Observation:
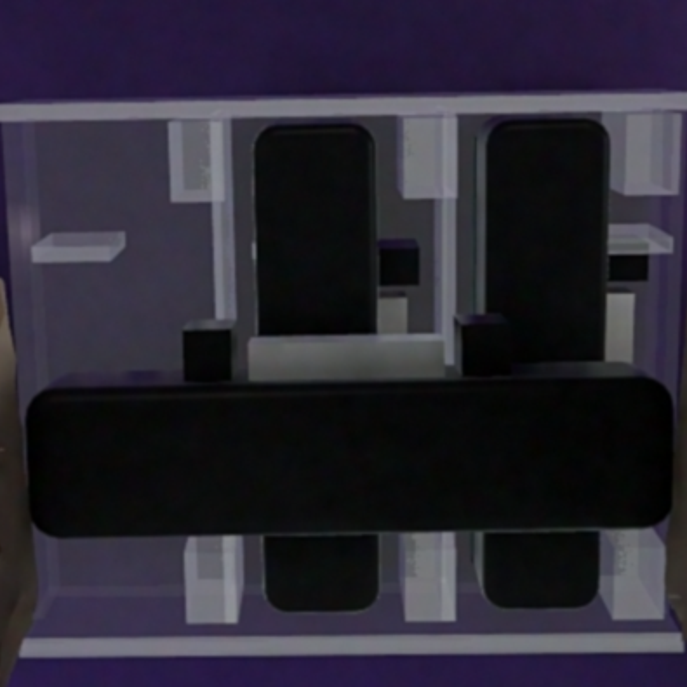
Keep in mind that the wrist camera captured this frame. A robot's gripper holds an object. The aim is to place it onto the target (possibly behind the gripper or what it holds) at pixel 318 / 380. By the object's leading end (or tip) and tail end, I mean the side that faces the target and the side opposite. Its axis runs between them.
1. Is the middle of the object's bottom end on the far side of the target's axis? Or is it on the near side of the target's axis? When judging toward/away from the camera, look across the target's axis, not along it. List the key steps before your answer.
Leading end at (346, 410), target at (318, 380)
Gap along the axis ≈ 13.1 mm
Pushed straight on, it lands at (343, 359)
Its miss has a component of 20.3 px to the near side
Scale that way ≈ 12.53 px/mm
Offset = 20.3 / 12.53 = 1.6 mm
Answer: Near side

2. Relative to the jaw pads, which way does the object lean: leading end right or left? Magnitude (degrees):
0 deg

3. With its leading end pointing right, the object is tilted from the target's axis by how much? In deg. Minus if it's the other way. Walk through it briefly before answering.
Leading end at (346, 410)
10 mm back along its center line: (349, 447)
If it were straight, that would be at (349, 462)
The difference has a component of 0.1 px left
At about 17.27 px/mm, that's 0.1 / 17.27 = 0.0 mm
Its tail end leans asin(0.0 / 10) = 0° that way
Answer: 0

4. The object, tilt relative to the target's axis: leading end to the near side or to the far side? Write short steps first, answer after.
If it were straight, the object would be seen about 17° from end-on
It's seen about 12° from end-on
Its tail end leans 17 - 12 = 5° to the near side, so its leading end points to the far side
Answer: Far side
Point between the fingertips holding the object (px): (348, 437)
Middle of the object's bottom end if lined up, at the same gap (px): (316, 434)
